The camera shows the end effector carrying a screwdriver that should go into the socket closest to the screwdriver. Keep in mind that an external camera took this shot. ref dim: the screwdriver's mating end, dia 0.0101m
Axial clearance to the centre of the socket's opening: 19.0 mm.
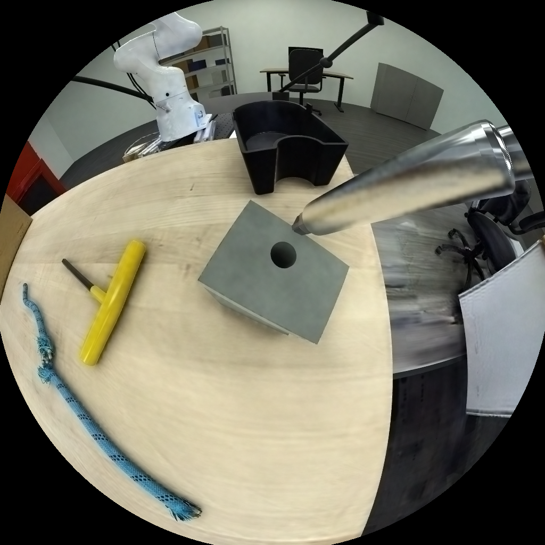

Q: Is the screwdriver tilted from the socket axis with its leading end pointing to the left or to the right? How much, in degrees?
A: Left, 3°

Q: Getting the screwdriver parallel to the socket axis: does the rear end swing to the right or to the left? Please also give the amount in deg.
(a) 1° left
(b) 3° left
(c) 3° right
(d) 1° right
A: b

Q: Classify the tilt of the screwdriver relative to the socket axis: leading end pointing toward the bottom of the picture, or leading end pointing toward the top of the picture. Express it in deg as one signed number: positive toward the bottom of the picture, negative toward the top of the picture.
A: -9

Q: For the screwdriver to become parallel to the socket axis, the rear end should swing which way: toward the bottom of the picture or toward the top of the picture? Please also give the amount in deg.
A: Up, 9°

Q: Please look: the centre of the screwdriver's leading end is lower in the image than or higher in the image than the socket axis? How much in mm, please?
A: Higher, 5 mm

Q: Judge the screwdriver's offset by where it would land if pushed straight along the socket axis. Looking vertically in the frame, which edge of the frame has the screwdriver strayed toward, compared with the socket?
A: The top edge
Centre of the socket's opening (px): (283, 254)
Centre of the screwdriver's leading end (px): (294, 228)
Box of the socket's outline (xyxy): [270, 241, 296, 268]
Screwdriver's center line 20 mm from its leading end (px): (329, 213)
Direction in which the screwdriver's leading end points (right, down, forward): [-0.34, -0.01, 0.94]
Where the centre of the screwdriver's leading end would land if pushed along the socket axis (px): (277, 243)
